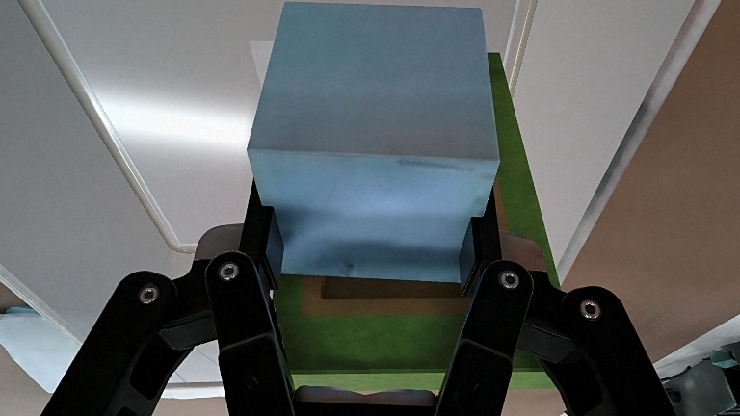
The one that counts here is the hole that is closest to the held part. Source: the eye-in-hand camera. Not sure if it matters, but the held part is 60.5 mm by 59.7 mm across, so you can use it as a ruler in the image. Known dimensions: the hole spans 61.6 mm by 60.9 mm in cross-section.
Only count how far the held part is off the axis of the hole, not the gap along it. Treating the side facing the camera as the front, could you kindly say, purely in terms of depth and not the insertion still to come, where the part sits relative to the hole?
Behind it
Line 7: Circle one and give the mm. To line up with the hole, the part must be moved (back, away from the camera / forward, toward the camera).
Forward, toward the camera, 2 mm
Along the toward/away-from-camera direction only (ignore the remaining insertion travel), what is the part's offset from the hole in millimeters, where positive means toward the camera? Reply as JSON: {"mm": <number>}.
{"mm": -2}
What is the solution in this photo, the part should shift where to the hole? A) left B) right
B
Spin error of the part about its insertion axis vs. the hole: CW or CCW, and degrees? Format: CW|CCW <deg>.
CW 4
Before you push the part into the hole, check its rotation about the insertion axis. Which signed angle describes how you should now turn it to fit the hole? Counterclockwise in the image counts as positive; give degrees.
+4°
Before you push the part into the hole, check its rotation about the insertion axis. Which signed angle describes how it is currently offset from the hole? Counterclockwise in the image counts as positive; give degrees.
-4°
